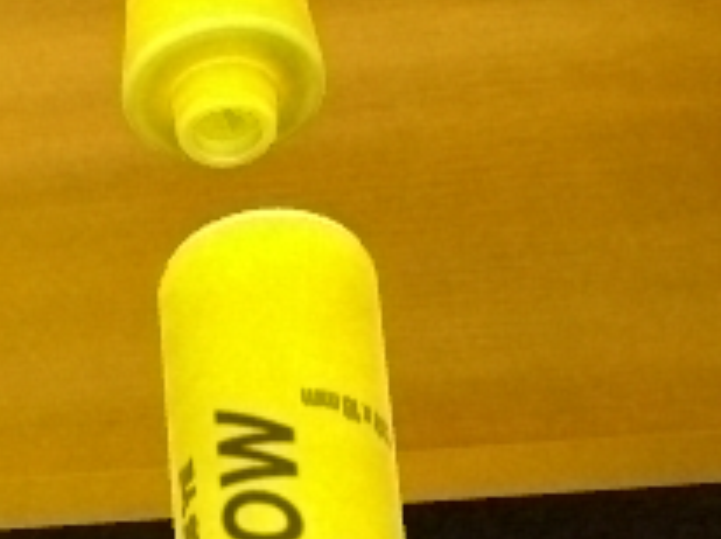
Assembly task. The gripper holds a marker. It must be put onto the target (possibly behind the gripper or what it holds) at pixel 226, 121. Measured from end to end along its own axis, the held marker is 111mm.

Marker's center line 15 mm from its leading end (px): (278, 415)
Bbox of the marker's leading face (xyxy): [158, 202, 373, 344]
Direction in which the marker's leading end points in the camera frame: [0.02, -0.83, 0.56]
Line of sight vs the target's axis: 45.7 degrees
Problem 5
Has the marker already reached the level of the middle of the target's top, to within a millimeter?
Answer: No
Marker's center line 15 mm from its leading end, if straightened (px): (280, 415)
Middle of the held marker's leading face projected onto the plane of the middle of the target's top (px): (247, 97)
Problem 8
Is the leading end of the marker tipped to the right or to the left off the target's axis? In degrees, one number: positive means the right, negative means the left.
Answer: 0.5
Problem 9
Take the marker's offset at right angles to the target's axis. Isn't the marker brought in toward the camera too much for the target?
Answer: Yes
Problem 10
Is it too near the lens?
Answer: Yes
